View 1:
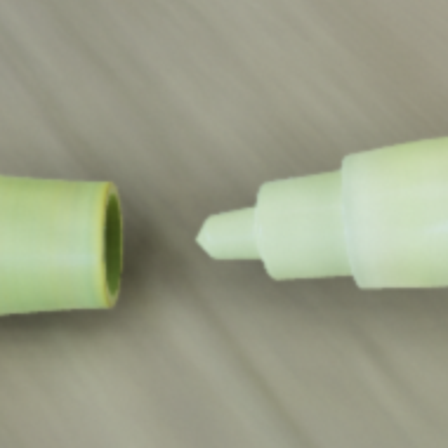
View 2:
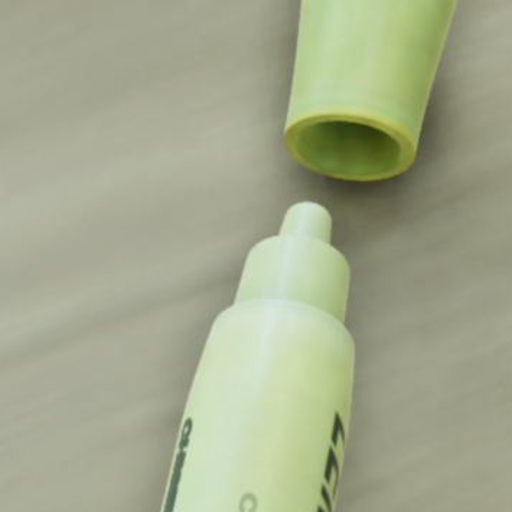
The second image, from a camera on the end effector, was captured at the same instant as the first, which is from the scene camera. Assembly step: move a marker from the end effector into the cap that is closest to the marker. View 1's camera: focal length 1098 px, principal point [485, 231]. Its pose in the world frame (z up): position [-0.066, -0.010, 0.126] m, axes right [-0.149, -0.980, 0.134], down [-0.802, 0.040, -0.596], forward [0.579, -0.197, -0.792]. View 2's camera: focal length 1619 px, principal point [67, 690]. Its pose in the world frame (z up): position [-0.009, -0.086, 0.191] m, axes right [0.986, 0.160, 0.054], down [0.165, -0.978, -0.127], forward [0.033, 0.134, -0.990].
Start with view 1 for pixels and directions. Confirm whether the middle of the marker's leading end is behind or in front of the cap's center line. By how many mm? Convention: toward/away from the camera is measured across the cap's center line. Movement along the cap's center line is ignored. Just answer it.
In front, 7.2 mm

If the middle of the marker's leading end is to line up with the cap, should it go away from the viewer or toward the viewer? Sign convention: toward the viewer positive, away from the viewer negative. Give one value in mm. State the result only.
-7.2

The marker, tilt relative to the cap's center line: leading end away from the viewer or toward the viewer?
Away

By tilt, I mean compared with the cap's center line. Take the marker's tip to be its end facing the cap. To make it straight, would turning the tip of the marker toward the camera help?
Yes

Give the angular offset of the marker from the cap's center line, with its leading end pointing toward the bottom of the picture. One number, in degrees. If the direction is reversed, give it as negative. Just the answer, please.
6
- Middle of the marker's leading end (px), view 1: [195, 239]
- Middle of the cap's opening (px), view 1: [112, 244]
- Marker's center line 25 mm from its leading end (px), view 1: [402, 216]
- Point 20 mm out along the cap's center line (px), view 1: [276, 243]
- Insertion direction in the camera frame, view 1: [-0.99, 0.00, -0.17]
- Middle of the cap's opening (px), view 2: [348, 149]
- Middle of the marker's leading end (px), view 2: [311, 203]
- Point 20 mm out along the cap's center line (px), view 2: [317, 306]
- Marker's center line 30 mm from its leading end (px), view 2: [265, 425]
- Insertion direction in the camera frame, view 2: [0.20, -0.97, 0.13]
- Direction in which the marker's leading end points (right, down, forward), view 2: [0.22, -0.91, 0.36]
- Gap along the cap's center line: 10.7 mm
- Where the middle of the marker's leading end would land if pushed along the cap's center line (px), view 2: [328, 117]
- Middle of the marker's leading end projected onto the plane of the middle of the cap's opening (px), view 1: [103, 239]

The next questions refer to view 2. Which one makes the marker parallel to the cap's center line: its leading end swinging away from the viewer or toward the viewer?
Toward
